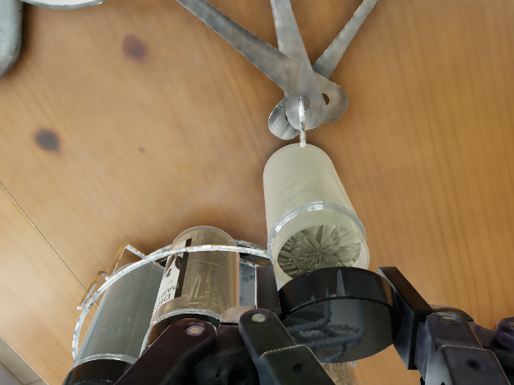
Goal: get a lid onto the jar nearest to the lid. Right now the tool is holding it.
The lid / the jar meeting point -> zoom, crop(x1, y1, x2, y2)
crop(220, 180, 420, 380)
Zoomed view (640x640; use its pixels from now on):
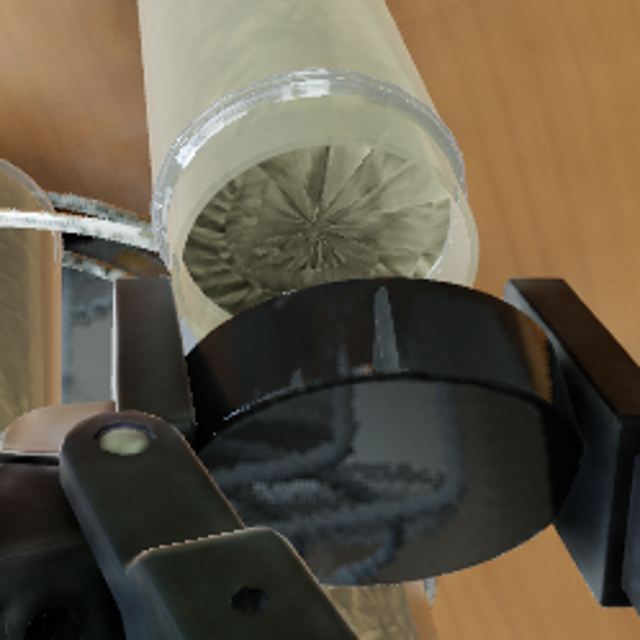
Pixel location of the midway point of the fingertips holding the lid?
(336, 352)
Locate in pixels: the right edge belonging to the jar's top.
(479, 230)
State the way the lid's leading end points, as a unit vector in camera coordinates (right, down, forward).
[-0.01, -0.66, 0.75]
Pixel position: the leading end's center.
(360, 396)
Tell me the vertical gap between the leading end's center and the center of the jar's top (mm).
22 mm
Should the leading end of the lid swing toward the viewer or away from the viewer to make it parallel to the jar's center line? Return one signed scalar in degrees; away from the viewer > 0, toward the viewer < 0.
14
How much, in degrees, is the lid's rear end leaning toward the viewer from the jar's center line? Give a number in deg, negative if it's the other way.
-14
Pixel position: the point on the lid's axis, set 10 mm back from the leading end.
(374, 474)
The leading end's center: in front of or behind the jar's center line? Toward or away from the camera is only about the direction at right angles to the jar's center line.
Behind
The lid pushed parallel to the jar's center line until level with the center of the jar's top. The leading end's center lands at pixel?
(329, 280)
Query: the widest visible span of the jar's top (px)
313 px
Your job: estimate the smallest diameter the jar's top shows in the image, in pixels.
248 px
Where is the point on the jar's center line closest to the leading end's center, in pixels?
(355, 382)
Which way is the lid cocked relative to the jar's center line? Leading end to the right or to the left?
Right
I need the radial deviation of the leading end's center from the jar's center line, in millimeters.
2 mm
